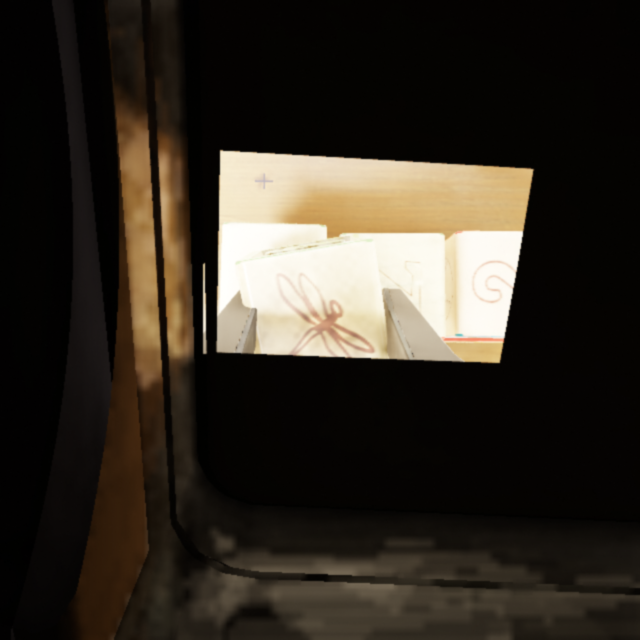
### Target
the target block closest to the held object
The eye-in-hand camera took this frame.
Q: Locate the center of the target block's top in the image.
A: [272, 275]
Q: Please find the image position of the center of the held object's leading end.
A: [315, 297]
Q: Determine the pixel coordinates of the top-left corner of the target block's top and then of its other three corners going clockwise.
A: [222, 220], [325, 223], [322, 331], [218, 328]
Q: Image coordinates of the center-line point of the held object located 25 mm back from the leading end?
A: [315, 315]
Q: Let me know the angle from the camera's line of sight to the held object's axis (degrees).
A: 9°
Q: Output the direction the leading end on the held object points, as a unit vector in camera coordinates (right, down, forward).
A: [-0.01, -0.20, 0.98]
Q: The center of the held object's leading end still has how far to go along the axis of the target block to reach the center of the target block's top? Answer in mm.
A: Unclear from nearly end-on: about 0 to 8 mm. A side view would settle it.
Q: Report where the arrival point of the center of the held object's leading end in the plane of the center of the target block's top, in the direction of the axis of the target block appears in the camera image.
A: [315, 299]
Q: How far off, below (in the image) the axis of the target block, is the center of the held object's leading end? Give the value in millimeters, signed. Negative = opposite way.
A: +6.7
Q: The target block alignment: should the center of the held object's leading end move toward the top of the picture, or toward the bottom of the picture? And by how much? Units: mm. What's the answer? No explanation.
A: up, 6.7 mm
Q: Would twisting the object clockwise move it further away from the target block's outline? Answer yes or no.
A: No
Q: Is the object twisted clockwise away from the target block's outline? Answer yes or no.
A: No
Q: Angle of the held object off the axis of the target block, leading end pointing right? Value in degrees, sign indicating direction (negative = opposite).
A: 0
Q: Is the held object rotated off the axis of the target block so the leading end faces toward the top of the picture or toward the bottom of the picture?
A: up
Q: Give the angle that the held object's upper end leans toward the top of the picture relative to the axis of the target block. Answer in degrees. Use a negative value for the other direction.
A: -14
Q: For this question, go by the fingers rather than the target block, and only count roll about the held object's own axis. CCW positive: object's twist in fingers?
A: +12°
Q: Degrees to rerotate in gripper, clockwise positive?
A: +12°
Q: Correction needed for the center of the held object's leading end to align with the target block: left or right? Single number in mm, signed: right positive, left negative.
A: -12.1
